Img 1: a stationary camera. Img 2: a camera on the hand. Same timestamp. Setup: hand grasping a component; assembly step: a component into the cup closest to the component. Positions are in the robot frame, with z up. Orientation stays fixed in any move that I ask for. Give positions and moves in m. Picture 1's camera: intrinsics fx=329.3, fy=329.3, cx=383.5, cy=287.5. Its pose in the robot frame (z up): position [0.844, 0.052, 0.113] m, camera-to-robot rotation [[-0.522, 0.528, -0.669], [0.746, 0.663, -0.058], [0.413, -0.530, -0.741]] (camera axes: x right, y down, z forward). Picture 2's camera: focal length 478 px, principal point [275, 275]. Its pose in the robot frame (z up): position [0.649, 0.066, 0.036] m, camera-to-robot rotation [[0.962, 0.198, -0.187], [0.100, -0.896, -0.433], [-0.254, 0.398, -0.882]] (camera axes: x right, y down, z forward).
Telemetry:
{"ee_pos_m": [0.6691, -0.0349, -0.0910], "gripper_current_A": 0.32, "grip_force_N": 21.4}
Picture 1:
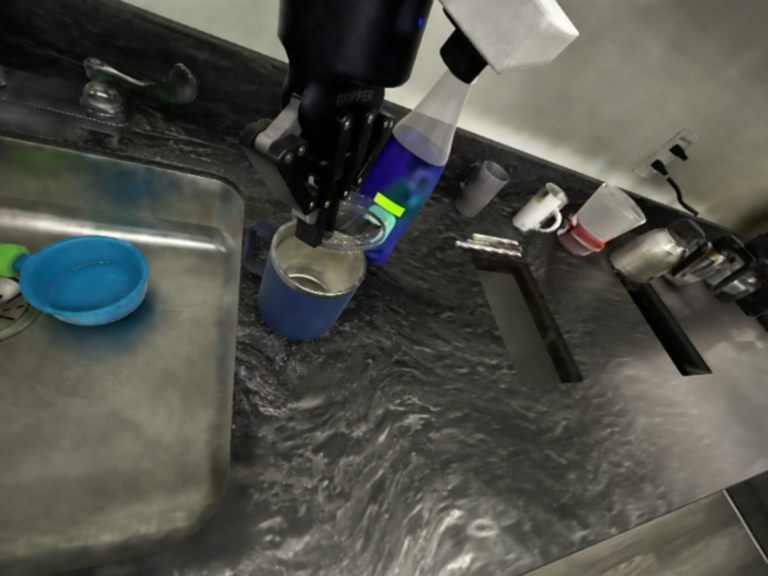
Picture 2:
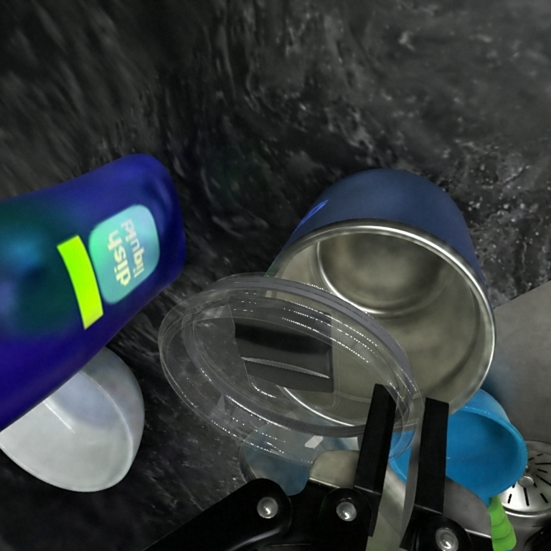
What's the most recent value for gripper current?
0.32 A
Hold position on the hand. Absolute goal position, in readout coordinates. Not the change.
[0.6691, -0.0349, -0.0910]
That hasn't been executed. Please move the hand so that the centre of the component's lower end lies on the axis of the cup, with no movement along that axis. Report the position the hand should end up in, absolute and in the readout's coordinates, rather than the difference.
[0.6921, -0.0327, -0.0910]
